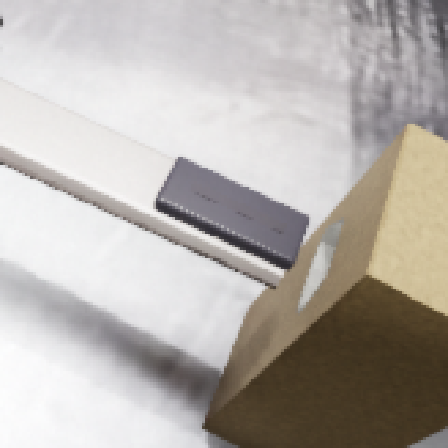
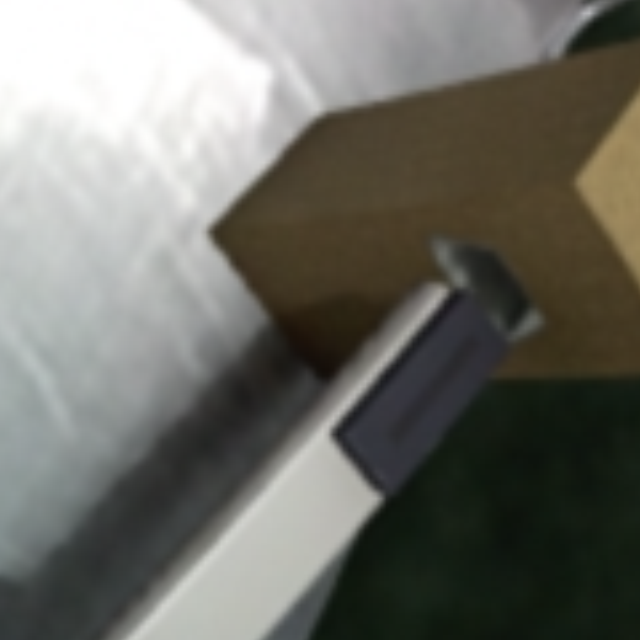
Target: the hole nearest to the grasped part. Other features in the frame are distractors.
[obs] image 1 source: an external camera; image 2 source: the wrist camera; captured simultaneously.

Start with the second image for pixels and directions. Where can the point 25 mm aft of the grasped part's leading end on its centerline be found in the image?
(360, 447)
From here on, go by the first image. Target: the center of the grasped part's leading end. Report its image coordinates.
(296, 249)
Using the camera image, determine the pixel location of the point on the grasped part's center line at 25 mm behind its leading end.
(177, 194)
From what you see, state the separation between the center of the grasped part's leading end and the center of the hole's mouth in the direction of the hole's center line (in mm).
5.2
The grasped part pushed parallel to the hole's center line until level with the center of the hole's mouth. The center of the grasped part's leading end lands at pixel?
(320, 262)
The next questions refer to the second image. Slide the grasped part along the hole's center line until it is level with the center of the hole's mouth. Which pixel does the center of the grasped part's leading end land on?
(489, 291)
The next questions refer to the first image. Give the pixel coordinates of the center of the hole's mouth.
(321, 260)
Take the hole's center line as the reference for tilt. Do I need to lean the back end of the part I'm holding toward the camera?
Yes.
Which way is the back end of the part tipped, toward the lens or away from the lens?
Away from the lens
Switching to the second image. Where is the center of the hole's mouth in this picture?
(489, 289)
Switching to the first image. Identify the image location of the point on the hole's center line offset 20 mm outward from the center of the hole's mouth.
(229, 211)
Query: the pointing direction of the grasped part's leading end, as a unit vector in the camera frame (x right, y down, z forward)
[0.91, 0.42, 0.02]
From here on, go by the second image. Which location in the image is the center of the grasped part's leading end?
(470, 316)
